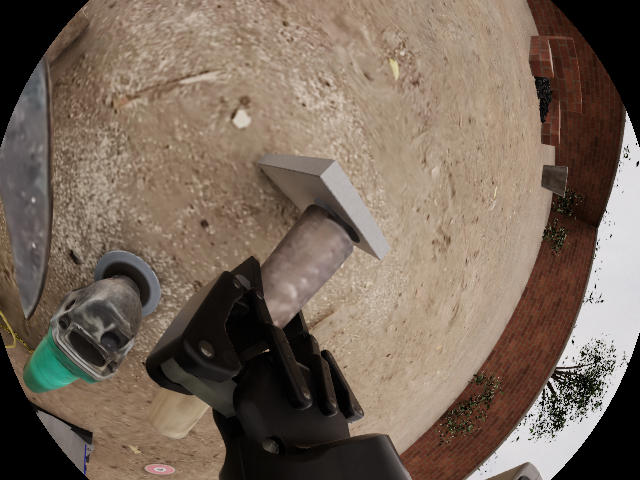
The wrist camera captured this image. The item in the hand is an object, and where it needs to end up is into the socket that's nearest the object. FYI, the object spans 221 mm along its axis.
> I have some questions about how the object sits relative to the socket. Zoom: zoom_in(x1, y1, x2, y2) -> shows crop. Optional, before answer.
zoom_in(260, 170, 420, 330)
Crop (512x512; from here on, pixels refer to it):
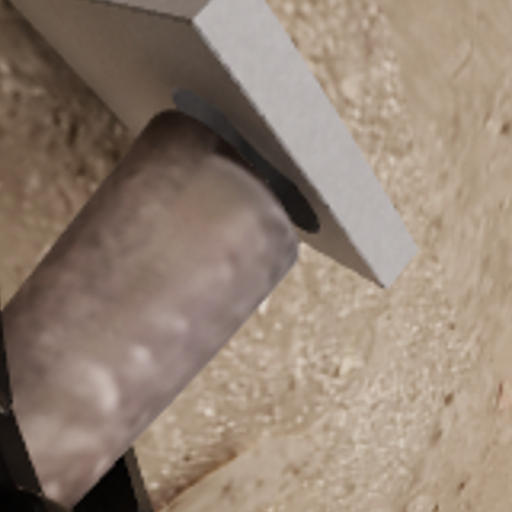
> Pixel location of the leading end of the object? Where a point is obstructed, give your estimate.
(226, 190)
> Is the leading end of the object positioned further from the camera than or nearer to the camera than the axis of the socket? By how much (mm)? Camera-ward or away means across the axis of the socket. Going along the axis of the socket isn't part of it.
Unclear from this view: probably between 12.0 mm nearer and 4.0 mm further. I'd look again from closer, or from another side.
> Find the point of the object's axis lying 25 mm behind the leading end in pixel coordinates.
(165, 264)
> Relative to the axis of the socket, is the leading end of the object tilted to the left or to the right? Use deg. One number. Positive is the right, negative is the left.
-1
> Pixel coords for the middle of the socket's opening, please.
(246, 163)
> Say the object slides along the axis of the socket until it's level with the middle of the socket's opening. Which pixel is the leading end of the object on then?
(250, 162)
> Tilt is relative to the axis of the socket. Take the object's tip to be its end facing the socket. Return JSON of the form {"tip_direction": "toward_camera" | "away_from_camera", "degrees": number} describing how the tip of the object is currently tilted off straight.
{"tip_direction": "away_from_camera", "degrees": 12}
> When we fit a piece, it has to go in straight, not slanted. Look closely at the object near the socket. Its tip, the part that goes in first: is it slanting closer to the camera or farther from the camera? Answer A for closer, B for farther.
B
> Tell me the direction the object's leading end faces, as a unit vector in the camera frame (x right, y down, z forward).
[0.61, -0.73, 0.31]
